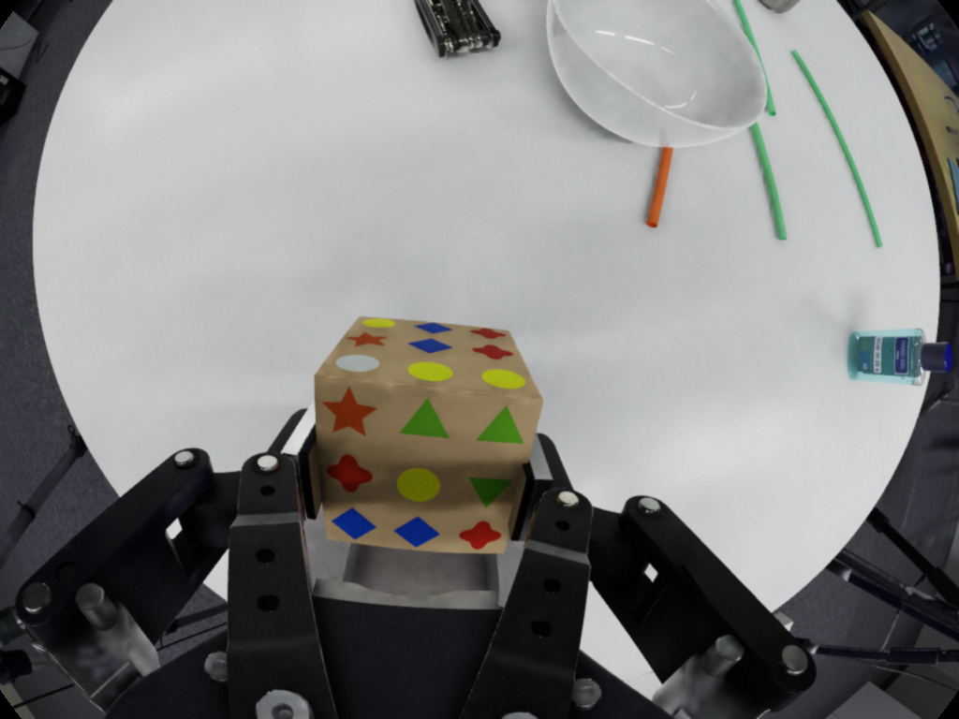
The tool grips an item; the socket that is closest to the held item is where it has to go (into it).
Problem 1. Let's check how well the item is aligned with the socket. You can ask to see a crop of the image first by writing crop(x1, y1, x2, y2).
crop(210, 340, 580, 710)
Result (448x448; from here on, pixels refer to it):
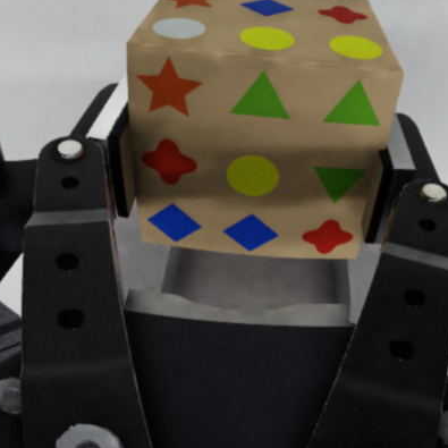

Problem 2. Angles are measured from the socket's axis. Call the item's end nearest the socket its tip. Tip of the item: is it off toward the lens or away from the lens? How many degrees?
Toward the lens, 5.1°

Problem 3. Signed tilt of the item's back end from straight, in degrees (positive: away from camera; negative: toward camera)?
+5.1°

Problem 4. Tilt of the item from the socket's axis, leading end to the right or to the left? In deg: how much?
0.9° right

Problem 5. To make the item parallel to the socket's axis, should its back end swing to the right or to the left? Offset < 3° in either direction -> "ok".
ok

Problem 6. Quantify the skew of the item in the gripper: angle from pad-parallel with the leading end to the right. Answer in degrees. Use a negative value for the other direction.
1.9

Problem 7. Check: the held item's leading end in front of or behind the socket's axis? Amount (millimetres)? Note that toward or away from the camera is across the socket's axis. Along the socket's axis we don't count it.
0.3 mm in front

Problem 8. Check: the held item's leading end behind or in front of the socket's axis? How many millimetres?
0.3 mm in front

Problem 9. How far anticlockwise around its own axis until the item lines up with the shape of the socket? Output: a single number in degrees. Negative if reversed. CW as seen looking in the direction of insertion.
-0.9

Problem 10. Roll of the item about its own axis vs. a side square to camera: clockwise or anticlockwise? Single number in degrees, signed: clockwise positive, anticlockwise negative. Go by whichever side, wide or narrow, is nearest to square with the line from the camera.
0.9

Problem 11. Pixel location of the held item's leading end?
[255, 188]

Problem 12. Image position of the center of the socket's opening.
[259, 242]

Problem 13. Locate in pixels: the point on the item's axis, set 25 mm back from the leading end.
[259, 115]

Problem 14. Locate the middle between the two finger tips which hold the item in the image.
[261, 99]

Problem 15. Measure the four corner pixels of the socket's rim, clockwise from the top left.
[187, 174], [339, 187], [353, 320], [157, 305]

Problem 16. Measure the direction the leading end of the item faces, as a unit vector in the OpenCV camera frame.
[-0.11, 0.93, 0.35]

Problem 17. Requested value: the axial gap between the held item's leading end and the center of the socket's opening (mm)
25.7

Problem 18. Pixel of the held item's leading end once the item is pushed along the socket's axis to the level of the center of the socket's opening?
[252, 242]
